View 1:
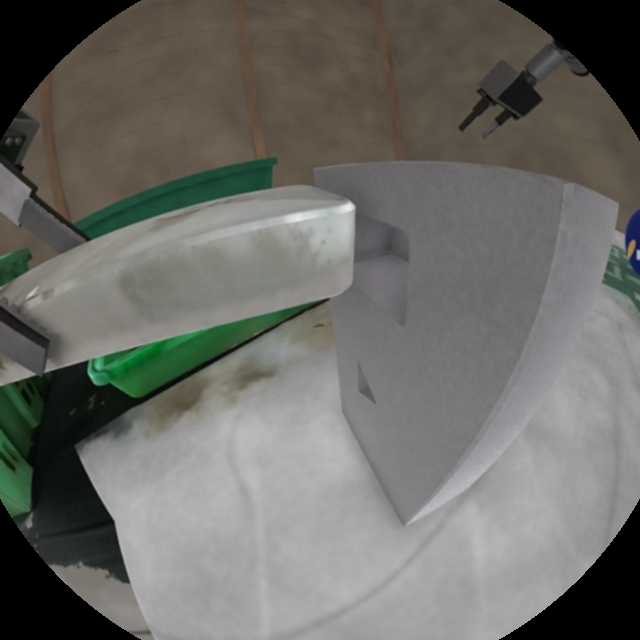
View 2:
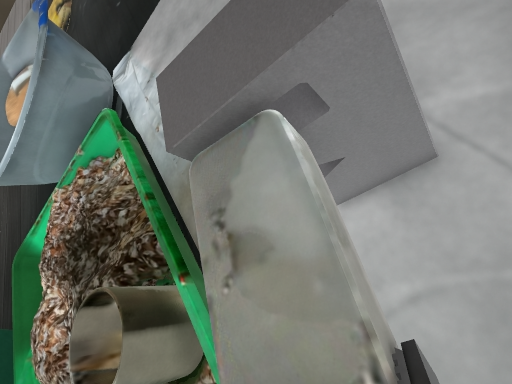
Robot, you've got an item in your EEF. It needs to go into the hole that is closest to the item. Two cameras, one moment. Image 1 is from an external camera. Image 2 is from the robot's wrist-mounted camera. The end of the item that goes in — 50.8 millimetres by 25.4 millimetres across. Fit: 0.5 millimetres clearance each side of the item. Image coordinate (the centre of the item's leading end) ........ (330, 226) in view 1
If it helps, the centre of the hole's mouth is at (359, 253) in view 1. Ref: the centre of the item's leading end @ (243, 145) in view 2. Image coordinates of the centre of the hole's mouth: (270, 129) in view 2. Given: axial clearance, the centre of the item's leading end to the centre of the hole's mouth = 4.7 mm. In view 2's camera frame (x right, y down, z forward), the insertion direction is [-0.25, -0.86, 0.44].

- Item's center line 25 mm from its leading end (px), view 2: (256, 191)
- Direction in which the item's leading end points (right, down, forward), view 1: [0.93, -0.23, 0.27]
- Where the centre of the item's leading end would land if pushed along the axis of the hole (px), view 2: (241, 137)
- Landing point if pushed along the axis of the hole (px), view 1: (342, 224)
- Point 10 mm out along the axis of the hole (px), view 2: (276, 146)
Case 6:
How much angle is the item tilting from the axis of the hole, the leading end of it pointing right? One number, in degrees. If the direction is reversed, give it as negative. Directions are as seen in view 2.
0
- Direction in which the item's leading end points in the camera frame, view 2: [-0.23, -0.83, 0.51]
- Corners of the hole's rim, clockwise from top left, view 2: (210, 149), (304, 79), (331, 109), (246, 165)
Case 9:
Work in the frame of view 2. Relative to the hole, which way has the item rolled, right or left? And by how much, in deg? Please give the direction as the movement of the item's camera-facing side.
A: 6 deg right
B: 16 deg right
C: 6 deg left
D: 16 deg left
A
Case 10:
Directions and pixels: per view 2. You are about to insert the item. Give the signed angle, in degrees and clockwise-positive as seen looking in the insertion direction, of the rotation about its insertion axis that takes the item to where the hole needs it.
-6°
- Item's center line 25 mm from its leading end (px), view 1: (257, 238)
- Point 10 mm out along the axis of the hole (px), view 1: (330, 260)
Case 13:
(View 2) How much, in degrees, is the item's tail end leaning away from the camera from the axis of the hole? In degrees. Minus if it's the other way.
-5
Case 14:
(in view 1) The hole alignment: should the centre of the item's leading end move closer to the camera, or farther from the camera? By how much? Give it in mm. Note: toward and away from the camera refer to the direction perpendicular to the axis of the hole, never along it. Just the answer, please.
9.1 mm closer
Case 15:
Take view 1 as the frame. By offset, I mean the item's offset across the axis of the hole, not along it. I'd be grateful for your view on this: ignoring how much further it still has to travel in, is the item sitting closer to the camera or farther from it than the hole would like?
farther
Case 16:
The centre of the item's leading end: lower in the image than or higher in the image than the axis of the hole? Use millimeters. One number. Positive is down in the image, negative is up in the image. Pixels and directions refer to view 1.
-10.7
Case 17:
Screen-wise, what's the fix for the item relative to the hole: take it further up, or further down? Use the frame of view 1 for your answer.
Take it further down on the screen.
